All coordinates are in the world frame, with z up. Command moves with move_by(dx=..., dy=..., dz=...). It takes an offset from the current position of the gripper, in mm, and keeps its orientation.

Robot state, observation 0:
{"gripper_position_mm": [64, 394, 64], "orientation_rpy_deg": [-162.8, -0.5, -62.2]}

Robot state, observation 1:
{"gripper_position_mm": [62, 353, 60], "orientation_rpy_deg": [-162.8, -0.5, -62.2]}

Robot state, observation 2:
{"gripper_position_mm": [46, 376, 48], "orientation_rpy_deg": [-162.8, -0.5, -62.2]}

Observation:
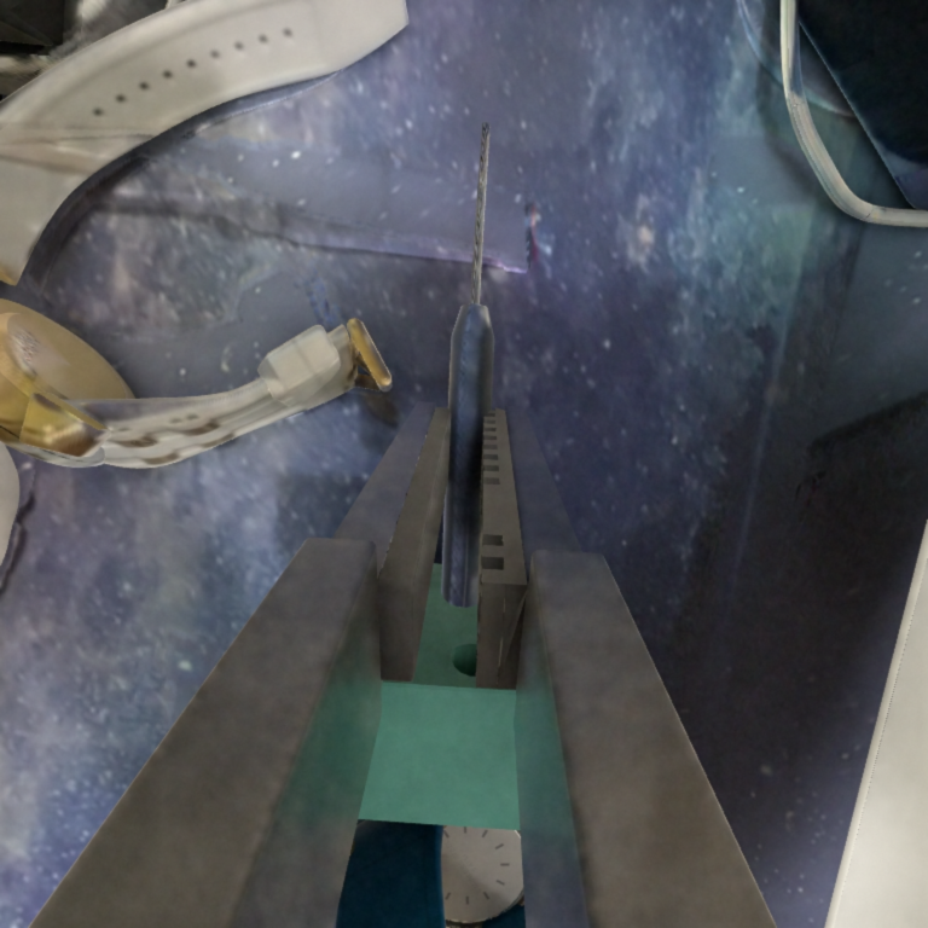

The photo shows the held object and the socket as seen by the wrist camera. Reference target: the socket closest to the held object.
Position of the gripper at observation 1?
[62, 353, 60]
